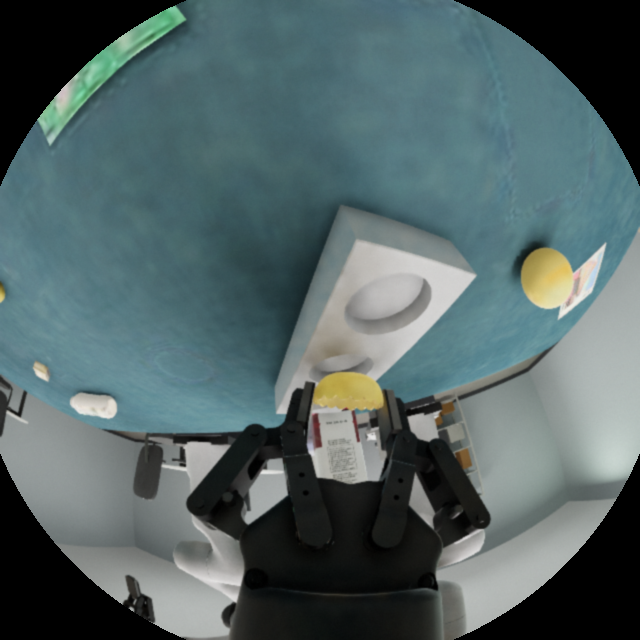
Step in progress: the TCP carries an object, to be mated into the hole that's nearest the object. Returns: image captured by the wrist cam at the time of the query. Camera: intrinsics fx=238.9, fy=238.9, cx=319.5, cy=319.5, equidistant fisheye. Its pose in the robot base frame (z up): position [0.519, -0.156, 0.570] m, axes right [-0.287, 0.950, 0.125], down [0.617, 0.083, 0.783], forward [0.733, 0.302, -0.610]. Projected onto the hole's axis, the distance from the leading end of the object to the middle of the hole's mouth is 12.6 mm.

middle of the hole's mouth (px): [341, 370]
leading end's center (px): [349, 376]
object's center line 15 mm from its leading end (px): [348, 398]
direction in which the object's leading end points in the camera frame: [0.11, -0.87, 0.47]
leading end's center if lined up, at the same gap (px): [344, 385]
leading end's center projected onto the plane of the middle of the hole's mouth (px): [346, 361]

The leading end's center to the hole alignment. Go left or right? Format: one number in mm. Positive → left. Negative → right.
5.1

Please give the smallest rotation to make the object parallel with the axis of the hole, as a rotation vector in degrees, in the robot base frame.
[-10, -13, 0]

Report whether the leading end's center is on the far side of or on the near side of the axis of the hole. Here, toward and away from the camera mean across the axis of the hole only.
near side

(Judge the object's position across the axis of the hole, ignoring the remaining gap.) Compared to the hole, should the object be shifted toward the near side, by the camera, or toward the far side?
Toward the far side, 14.7 mm.

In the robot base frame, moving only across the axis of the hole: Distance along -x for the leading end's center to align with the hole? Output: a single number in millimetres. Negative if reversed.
-15.4

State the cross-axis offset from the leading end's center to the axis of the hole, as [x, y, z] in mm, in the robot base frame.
[15.4, 2.0, 0.0]

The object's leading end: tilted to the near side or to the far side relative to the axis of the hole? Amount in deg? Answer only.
near side, 7°

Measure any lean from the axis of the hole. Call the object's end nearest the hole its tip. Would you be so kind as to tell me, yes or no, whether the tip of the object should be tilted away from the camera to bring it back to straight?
Yes

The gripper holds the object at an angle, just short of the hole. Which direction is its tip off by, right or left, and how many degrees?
Right, 15 degrees

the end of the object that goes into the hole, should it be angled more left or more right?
left

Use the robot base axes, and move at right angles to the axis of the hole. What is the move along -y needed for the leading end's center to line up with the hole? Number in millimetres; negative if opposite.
-2.0
